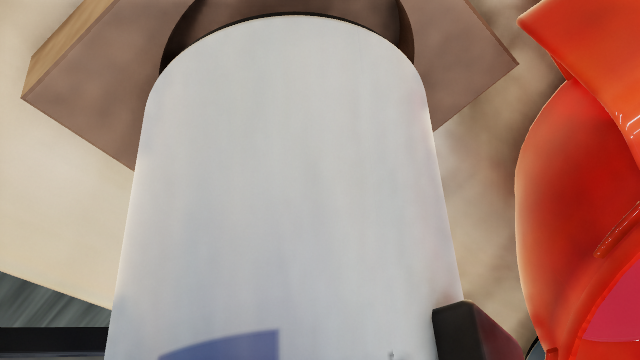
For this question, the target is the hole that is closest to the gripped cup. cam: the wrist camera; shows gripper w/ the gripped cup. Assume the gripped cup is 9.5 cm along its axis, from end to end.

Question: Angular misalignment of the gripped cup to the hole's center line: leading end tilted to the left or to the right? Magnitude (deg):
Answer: 11° right
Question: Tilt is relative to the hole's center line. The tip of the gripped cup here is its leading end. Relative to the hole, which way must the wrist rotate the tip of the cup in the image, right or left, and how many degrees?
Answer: Left, 11 degrees
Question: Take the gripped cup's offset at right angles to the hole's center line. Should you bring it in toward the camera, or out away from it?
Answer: Out away from it
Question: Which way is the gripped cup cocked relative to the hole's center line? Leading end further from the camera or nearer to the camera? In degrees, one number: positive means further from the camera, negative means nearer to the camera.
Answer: -12
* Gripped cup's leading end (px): (285, 114)
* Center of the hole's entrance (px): (289, 80)
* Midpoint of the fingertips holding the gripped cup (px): (294, 340)
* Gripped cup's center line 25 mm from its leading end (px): (287, 196)
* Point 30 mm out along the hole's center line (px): (309, 144)
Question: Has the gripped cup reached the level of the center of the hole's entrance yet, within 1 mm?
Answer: No
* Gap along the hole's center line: 17.0 mm
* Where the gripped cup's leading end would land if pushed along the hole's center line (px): (276, 80)
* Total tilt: 16°
